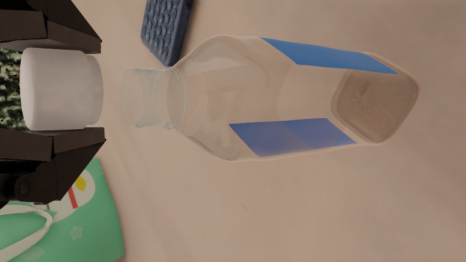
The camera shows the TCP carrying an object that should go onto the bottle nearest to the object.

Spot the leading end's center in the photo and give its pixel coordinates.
(92,90)
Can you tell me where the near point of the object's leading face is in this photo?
(103,90)
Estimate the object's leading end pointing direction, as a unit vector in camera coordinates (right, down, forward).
[0.78, -0.06, 0.62]
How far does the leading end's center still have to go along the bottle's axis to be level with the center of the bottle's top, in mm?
16.2 mm
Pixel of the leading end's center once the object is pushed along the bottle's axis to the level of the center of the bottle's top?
(128,90)
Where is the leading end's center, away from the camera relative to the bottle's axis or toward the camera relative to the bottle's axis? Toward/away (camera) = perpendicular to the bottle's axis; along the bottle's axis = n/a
away
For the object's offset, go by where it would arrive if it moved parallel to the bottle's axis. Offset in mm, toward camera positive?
-6.7 mm
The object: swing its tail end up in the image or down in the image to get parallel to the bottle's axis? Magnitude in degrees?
0°
